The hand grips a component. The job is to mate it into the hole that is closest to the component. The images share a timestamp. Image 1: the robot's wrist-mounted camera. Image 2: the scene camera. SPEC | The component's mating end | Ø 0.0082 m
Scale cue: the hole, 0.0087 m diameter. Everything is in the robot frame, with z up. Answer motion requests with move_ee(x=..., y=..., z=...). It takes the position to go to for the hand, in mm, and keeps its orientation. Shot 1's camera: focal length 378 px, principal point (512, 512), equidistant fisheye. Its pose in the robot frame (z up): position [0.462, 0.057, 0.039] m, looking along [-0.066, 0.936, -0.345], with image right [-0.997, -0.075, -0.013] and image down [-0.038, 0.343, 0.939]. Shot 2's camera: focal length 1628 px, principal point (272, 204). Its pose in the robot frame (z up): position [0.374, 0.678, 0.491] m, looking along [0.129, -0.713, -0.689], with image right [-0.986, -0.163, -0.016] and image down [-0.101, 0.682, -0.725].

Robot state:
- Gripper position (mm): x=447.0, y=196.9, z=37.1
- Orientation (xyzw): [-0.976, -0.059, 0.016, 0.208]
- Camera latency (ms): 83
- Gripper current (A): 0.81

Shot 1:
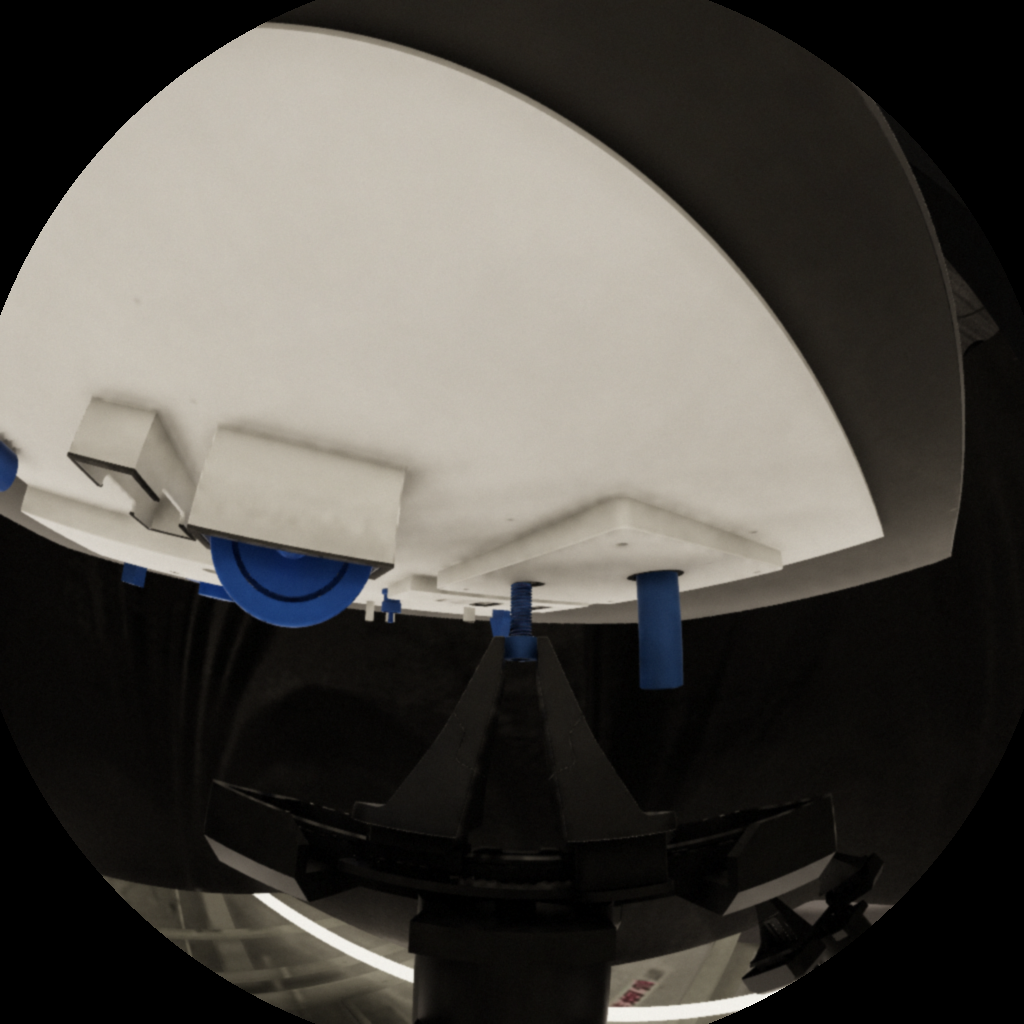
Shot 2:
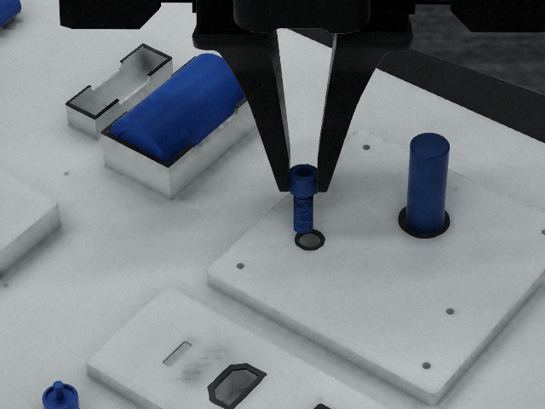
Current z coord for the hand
37.1 mm
